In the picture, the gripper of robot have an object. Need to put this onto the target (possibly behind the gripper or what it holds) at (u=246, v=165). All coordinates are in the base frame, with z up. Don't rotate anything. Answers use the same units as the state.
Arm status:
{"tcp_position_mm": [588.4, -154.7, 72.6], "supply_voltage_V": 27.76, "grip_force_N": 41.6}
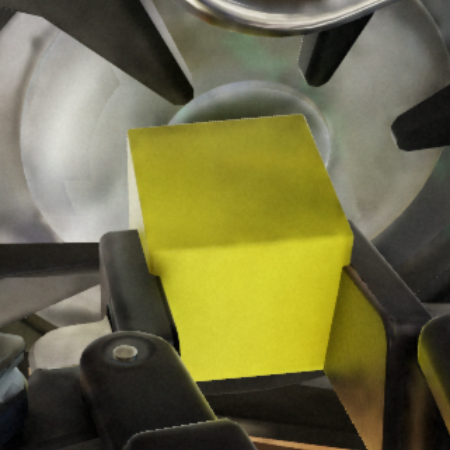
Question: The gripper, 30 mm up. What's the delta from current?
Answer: [0.0, 0.0, 30.0]

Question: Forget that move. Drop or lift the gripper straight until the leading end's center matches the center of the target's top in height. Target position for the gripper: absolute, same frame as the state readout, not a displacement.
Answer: [588.4, -154.7, 67.2]
